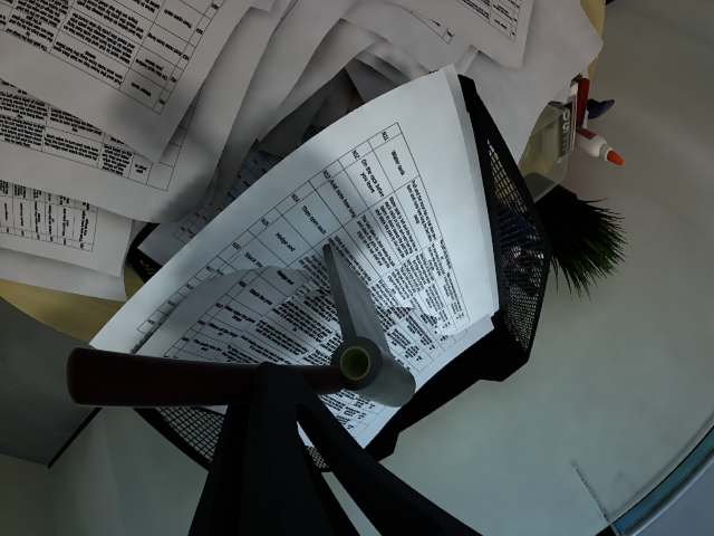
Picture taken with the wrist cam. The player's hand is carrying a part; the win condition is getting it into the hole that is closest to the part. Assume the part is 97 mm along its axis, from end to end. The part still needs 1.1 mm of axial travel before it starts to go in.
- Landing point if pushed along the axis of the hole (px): [335, 379]

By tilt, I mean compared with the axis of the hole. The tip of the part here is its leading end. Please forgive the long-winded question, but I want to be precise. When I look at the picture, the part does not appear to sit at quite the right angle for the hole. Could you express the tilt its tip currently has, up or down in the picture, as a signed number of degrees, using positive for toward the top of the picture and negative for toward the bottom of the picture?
+14.7°

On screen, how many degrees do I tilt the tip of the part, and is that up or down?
14.7°, down
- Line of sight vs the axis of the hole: 28.1°
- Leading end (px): [334, 379]
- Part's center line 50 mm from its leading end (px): [239, 383]
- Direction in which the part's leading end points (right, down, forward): [0.46, 0.24, 0.85]
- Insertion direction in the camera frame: [0.40, 0.48, 0.78]

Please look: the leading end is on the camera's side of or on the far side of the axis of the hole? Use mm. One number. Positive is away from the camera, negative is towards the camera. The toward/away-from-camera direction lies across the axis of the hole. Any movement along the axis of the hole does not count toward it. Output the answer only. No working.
4.1

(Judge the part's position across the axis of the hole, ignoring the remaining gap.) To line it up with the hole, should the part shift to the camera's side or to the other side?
the camera's side
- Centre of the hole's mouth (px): [355, 362]
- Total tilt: 14.9°
